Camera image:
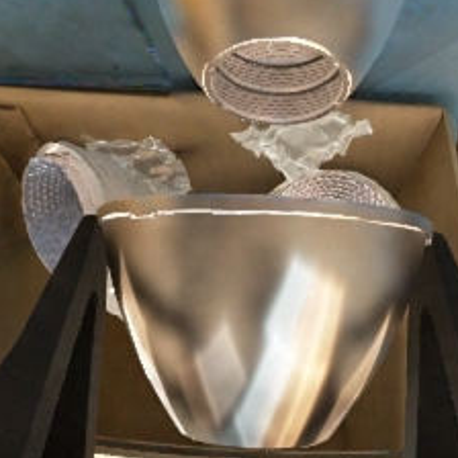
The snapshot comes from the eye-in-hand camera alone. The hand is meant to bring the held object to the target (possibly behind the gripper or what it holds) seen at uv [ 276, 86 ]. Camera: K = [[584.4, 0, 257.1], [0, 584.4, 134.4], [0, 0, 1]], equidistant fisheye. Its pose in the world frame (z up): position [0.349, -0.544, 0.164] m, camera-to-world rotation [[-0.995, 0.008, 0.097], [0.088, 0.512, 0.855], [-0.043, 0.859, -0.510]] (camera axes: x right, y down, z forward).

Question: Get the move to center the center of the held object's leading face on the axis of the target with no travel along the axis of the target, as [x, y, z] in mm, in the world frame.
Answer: [-2.9, -14.8, 0.0]
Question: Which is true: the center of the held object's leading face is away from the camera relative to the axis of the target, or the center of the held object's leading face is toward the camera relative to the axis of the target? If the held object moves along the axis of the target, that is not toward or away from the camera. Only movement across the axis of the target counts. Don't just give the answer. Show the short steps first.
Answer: Leading end at (264, 224), target at (276, 86)
Gap along the axis ≈ 25.7 mm
Pushed straight on, it lands at (268, 123)
Its miss has a component of 36.7 px away from the camera
Scale that way ≈ 2.46 px/mm
Offset = 36.7 / 2.46 = 14.9 mm
Final answer: away
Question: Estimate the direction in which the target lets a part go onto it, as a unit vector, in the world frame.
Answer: [0.00, 0.00, -1.00]
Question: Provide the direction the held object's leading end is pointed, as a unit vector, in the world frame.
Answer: [-0.03, -0.25, -0.97]
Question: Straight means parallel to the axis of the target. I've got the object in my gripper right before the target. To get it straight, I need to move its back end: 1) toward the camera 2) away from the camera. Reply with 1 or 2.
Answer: 1
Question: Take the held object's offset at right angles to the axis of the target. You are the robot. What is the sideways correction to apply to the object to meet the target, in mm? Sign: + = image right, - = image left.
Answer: +1.6 mm
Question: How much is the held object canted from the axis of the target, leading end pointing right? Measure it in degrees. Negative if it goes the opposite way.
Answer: 0
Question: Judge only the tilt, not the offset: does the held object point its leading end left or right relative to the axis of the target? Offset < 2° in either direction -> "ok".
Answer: ok
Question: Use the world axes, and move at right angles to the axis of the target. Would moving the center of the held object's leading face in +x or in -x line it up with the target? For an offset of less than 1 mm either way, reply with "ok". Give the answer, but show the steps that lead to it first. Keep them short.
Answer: Move right ≈ 1.6 mm, along [-1.00, 0.09, 0.00]
Move away from the camera ≈ -15.0 mm, along [0.09, 1.00, 0.00]
x: 1.6 × -1.0 + -15.0 × 0.09 = -3.0 mm
Final answer: -x
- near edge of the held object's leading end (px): (263, 194)
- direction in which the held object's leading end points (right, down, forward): [0.05, -0.96, 0.28]
